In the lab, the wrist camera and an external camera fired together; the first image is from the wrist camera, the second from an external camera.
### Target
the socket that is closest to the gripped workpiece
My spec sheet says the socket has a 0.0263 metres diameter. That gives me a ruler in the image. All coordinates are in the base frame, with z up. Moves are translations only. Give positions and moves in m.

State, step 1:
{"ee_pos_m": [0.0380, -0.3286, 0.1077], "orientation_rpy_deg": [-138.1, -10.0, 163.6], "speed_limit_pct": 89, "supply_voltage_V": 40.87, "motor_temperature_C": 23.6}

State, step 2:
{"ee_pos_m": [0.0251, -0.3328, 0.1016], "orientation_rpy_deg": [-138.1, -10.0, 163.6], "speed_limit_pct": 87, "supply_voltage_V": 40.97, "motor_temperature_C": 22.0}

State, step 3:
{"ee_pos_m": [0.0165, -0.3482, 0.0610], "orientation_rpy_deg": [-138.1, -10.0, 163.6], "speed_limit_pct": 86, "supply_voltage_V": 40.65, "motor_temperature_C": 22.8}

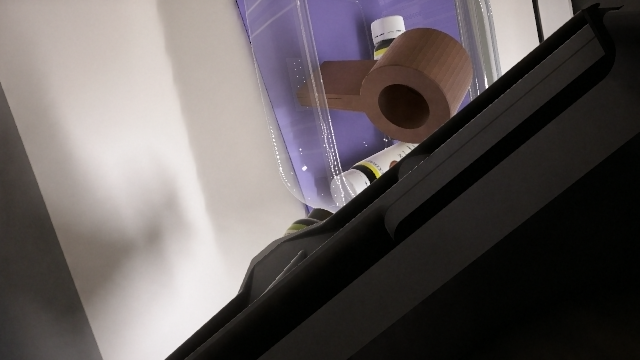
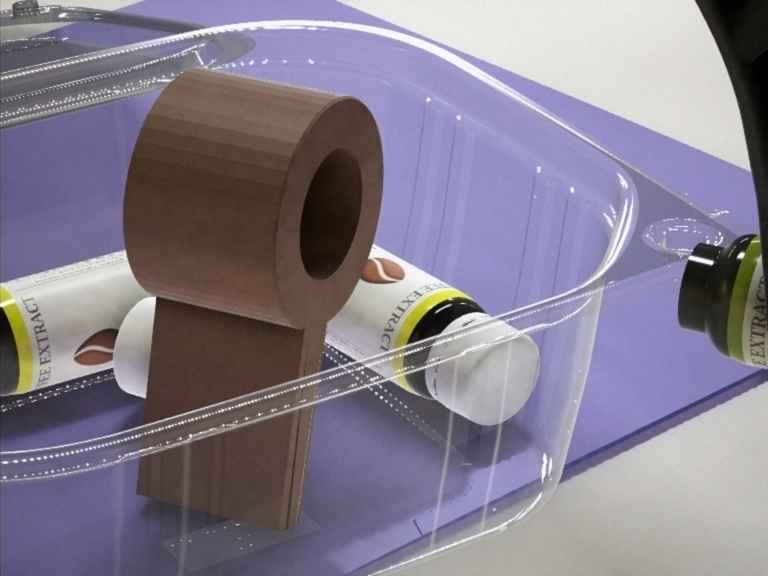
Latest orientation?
[-138.1, -10.0, 163.6]
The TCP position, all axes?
[0.0165, -0.3482, 0.0610]
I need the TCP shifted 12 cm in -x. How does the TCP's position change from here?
[-0.1200, 0.0000, 0.0000]
